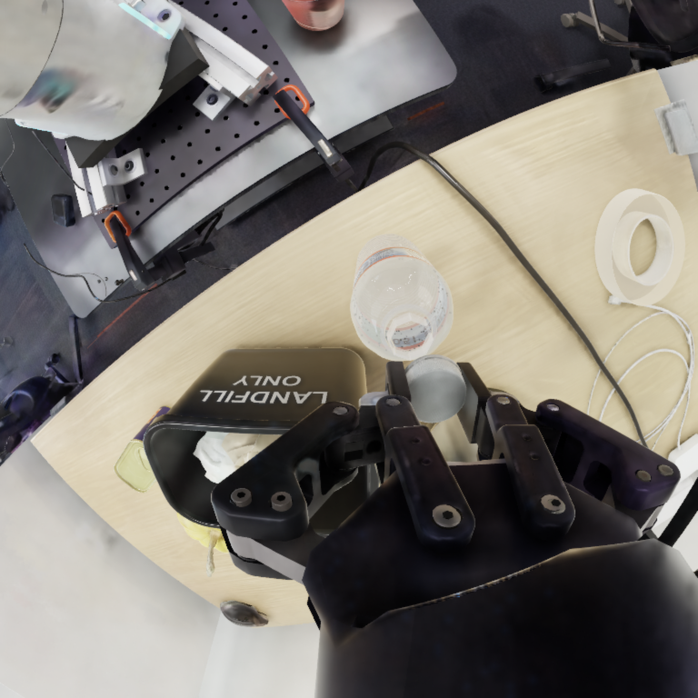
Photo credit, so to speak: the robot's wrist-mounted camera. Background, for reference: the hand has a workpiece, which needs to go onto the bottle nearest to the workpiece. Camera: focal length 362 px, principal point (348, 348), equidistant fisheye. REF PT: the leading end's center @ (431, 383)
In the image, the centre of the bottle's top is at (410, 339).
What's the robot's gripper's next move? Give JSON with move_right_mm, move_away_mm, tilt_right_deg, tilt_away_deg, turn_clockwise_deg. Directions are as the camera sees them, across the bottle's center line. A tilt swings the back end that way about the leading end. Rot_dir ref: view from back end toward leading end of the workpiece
{"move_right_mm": -3.6, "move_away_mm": -10.4, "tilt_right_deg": 0, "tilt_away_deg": 0, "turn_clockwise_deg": 0}
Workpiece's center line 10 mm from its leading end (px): (435, 395)
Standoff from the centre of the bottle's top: 28 mm
